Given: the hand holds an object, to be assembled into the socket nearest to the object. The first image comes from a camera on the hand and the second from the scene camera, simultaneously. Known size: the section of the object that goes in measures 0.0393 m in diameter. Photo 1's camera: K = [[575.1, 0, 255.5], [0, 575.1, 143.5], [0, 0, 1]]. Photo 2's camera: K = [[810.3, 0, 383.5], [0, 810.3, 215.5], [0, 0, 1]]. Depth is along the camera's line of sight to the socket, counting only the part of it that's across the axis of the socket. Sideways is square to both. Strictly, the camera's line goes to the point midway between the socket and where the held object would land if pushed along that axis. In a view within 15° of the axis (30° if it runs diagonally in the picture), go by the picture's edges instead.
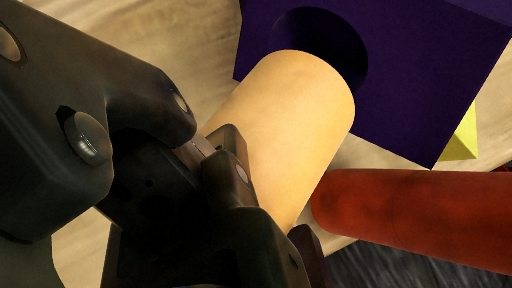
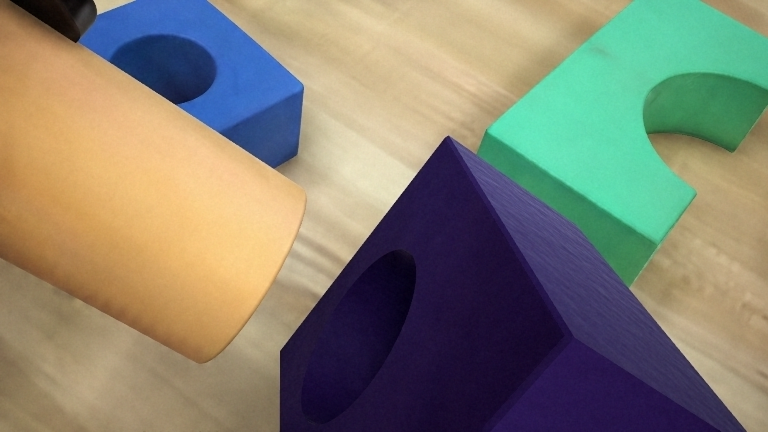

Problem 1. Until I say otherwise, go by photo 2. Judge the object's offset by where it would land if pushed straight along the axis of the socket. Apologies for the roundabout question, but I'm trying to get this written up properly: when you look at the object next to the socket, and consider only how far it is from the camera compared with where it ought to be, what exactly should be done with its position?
Move it farther from the camera

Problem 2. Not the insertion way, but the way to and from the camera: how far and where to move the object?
5.6 mm farther from the camera
